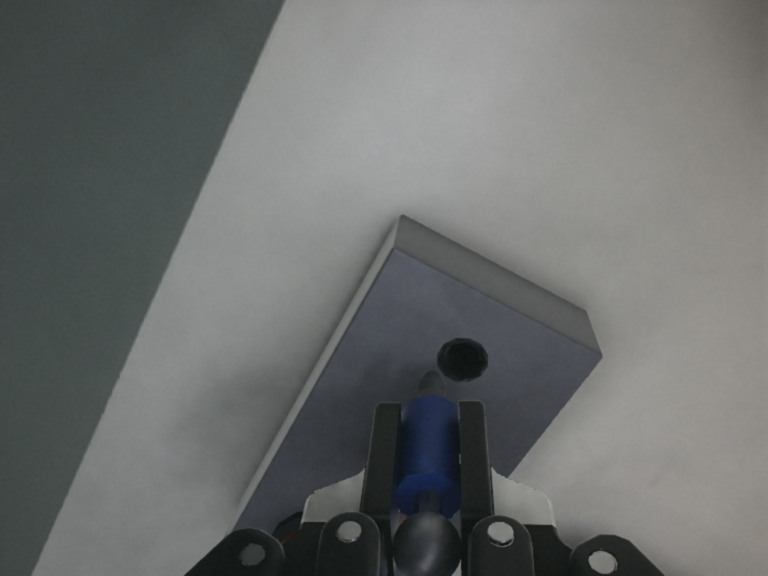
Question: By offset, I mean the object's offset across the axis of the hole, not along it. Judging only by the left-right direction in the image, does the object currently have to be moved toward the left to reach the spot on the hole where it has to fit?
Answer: No

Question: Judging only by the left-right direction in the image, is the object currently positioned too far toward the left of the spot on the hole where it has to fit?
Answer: Yes

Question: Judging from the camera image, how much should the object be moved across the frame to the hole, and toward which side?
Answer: 8.7 mm toward the right

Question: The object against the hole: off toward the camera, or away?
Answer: away

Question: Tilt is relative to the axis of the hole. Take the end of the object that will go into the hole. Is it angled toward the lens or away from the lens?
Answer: Toward the lens

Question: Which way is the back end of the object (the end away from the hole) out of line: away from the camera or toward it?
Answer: Away from the camera
